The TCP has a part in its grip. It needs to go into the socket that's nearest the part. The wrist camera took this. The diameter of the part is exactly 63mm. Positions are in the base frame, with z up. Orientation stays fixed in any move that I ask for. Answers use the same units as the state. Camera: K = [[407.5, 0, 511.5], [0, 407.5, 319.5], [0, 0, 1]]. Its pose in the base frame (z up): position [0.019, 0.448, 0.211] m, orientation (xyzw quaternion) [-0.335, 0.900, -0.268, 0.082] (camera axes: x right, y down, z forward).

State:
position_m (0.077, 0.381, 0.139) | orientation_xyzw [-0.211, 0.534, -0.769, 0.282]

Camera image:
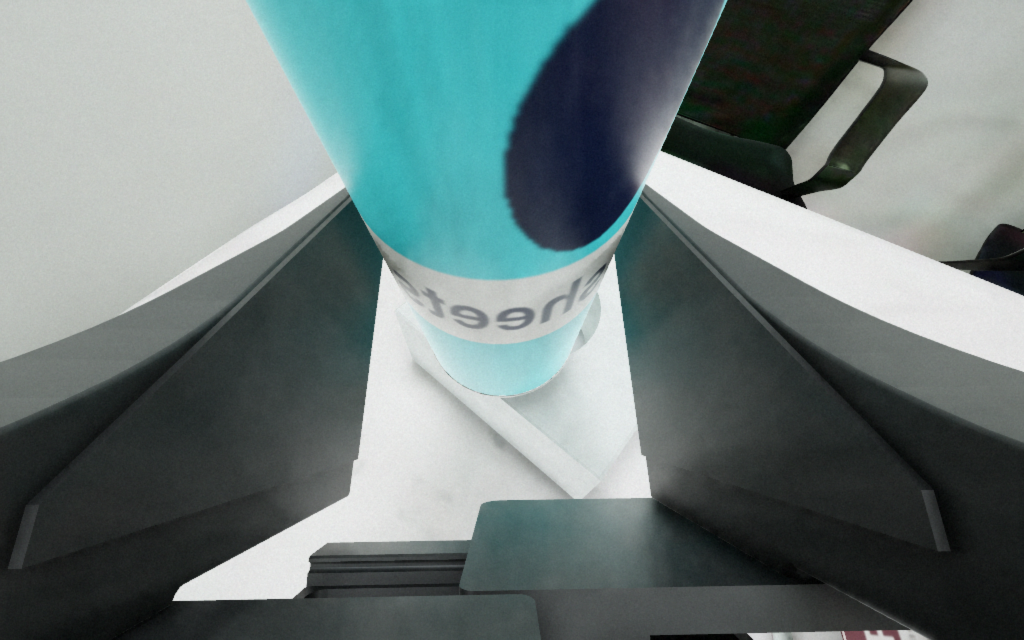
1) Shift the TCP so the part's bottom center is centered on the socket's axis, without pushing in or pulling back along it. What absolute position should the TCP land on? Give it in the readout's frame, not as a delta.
(0.078, 0.356, 0.139)
